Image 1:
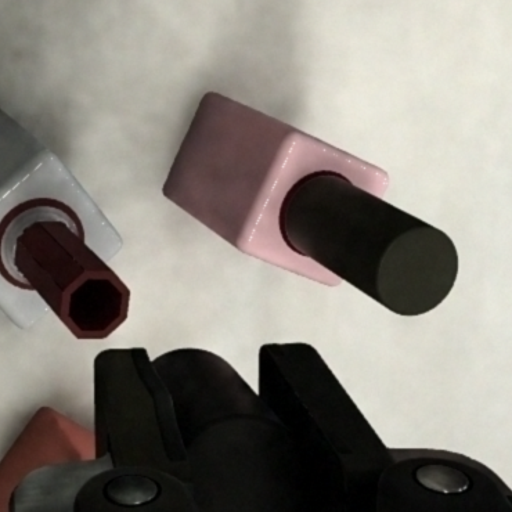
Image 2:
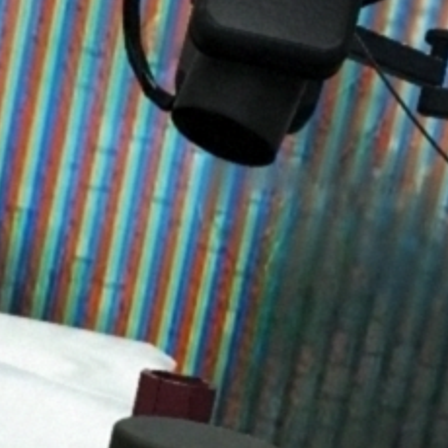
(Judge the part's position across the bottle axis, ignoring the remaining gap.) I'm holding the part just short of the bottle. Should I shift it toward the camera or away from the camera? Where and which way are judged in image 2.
I should shift it away from the camera.
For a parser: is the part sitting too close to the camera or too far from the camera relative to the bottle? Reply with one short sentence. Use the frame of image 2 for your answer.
It is too close to the camera.
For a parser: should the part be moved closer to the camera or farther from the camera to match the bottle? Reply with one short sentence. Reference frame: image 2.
It should be moved farther from the camera.
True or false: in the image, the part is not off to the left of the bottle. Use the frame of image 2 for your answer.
False
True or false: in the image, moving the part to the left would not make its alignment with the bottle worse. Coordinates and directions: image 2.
False
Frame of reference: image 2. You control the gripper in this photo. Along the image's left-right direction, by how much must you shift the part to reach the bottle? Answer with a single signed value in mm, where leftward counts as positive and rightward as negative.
-1 mm
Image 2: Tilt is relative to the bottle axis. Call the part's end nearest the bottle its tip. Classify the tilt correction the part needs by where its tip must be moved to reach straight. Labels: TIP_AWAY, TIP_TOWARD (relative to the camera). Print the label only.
TIP_AWAY
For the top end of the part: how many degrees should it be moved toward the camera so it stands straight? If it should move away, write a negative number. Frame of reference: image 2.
+13.8°
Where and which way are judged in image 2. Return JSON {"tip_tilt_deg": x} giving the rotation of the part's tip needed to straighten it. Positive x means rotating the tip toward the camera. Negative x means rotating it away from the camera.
{"tip_tilt_deg": -13.8}
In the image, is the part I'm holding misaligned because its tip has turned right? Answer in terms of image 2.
No
